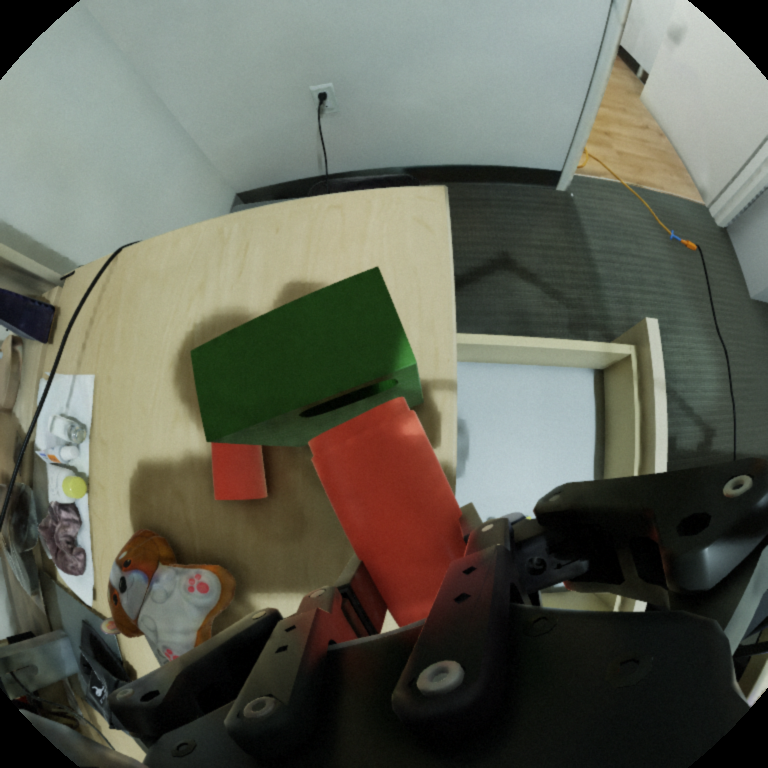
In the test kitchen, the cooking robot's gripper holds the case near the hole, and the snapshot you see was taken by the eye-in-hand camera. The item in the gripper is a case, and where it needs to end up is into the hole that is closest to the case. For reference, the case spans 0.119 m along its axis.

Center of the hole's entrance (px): (348, 399)
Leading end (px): (356, 421)
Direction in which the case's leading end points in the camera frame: [-0.42, -0.87, 0.24]
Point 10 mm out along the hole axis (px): (355, 422)
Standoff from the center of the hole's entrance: 11 mm
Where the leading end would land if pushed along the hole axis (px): (347, 393)
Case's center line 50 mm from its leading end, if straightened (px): (400, 545)
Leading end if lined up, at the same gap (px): (357, 425)
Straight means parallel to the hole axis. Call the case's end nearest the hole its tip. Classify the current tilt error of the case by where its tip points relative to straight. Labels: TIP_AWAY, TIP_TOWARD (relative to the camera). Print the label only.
TIP_AWAY
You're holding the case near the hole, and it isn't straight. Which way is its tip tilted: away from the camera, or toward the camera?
away
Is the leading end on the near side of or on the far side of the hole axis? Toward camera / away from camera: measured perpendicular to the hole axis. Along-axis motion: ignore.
Near side
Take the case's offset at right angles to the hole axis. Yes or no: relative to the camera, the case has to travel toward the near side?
No
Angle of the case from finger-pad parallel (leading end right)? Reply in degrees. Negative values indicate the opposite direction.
0
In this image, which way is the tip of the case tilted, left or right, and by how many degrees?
Left, 6 degrees
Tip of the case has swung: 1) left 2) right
1
